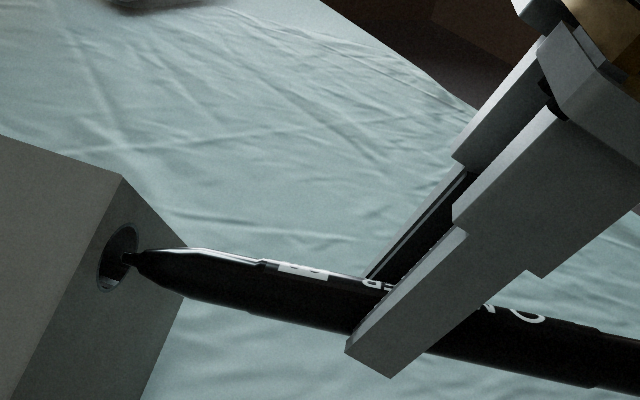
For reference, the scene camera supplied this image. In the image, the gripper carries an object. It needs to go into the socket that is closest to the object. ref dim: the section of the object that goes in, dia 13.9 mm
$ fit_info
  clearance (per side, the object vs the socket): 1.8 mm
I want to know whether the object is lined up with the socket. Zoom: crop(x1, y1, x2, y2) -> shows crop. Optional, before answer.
crop(40, 140, 300, 400)
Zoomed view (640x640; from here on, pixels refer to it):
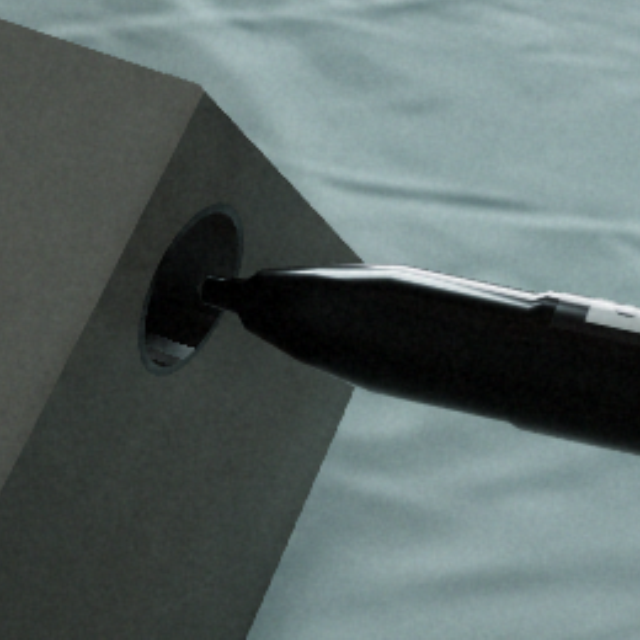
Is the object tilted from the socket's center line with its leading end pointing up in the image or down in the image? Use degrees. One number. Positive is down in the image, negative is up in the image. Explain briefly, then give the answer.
Leading end at (196, 287)
30 mm back along its center line: (463, 344)
If it were straight, that would be at (451, 377)
The difference has a component of 35.0 px up in the image
At about 9.66 px/mm, that's 35.0 / 9.66 = 3.6 mm
Its back end leans asin(3.6 / 30) = 7° that way, so its leading end points down in the image
=> +7
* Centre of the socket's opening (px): (193, 289)
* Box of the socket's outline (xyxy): [144, 212, 238, 366]
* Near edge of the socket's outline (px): (158, 276)
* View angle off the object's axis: 67°
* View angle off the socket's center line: 65°
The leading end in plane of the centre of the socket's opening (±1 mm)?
Yes
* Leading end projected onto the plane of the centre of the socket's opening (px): (194, 286)
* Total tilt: 7°
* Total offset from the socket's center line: 0.4 mm
